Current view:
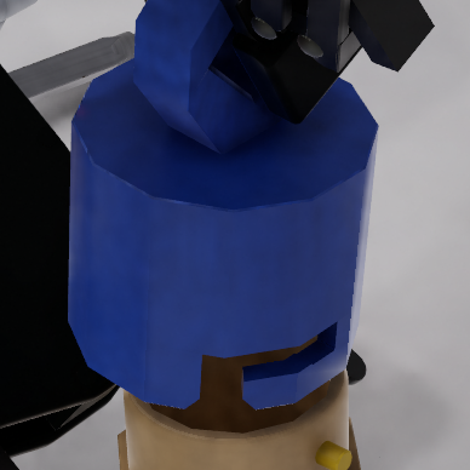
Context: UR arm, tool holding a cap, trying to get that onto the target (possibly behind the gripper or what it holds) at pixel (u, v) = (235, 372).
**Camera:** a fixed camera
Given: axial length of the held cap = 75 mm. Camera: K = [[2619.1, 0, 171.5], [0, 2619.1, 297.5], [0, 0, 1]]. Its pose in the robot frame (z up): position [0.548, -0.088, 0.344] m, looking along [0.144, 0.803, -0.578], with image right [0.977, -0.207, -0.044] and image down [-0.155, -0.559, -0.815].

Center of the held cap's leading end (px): [213, 323]
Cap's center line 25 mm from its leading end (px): [220, 203]
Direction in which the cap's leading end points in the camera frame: [-0.04, 0.80, 0.60]
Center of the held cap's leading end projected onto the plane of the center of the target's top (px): [215, 370]
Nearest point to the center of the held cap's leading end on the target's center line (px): [233, 325]
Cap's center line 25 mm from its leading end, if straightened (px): [208, 200]

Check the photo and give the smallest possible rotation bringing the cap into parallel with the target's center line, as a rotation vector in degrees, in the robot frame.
[-3, -4, 0]

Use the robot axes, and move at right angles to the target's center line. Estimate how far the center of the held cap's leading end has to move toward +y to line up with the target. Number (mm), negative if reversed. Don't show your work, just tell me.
-1

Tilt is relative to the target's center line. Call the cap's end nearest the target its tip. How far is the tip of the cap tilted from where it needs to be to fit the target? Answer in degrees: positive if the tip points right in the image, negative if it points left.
-5°

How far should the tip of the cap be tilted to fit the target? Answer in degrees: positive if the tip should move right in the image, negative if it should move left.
+5°

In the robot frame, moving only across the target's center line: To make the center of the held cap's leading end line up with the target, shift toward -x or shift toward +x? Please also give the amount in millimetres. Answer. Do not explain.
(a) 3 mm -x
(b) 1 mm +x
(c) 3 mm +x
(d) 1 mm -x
c

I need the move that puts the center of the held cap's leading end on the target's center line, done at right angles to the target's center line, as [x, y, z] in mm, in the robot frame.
[3.2, -1.3, 0.0]

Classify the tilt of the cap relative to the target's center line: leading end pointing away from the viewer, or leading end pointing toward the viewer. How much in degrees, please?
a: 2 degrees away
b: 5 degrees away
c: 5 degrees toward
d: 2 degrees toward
a

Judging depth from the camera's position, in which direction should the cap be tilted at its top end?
Away from the camera's position

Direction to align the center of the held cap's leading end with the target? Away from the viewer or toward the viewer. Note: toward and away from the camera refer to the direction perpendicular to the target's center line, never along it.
Toward

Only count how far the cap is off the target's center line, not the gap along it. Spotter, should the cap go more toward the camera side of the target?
Yes
